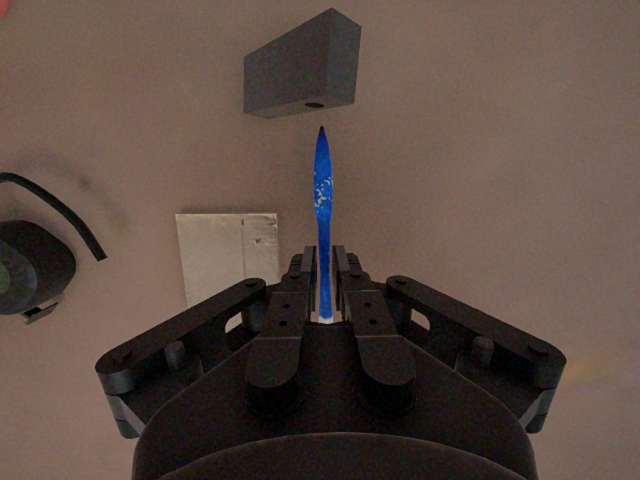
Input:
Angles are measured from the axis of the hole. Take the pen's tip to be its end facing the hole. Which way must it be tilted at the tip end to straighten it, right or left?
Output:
right
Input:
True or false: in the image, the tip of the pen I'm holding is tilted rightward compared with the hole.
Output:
False
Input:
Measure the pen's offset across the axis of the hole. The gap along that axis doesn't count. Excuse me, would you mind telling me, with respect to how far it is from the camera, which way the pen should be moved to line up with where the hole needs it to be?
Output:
Nearer the camera
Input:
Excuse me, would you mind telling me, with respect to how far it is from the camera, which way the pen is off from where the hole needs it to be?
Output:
Too far from the camera
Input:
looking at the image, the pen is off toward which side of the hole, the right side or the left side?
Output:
the right side
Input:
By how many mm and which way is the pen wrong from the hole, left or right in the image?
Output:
5 mm right
